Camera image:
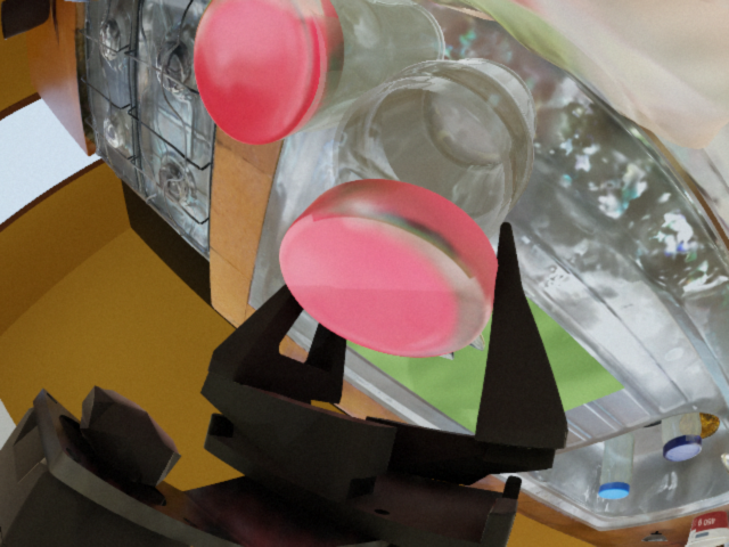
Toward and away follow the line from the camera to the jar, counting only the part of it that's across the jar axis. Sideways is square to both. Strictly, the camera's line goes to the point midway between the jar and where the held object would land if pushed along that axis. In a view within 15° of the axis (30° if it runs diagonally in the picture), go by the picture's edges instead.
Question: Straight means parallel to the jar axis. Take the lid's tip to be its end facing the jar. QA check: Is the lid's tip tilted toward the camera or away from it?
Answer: The tip is tilted 3° toward the camera.

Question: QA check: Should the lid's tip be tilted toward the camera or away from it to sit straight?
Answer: The tip should be tilted 3° away from the camera.

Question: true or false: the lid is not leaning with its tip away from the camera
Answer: true

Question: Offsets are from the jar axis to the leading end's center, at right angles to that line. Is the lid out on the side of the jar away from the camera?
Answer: Yes

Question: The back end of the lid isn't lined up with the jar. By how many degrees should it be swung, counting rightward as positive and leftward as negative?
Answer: -8°

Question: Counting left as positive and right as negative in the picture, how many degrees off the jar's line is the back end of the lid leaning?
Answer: -8°

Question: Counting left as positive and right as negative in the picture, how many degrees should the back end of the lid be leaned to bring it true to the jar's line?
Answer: 8°
